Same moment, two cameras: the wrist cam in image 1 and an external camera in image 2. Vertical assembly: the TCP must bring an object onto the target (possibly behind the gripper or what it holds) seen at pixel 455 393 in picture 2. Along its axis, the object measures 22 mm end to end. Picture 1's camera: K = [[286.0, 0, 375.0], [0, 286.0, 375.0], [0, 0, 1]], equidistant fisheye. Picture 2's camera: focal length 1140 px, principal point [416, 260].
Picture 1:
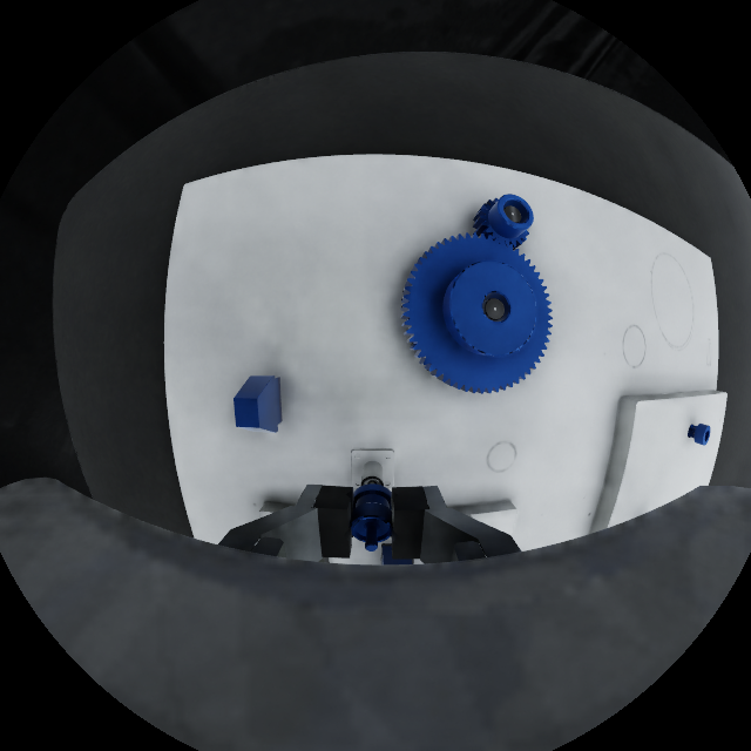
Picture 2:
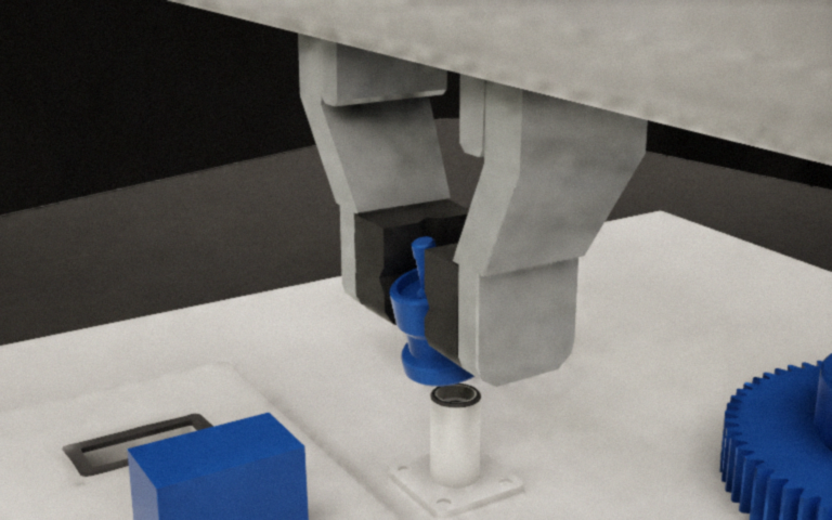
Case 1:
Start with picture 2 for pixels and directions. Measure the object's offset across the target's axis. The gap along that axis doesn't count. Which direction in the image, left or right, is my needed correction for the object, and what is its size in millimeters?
Right, 1.3 mm
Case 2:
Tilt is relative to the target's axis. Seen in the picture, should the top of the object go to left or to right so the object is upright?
right
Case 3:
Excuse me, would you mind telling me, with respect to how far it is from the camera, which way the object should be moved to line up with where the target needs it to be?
Farther from the camera
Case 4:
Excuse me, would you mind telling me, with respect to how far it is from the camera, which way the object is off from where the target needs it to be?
Too near the camera
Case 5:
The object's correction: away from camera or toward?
Away from the camera.
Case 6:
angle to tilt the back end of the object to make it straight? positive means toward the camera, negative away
-6°
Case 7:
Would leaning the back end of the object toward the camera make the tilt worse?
Yes
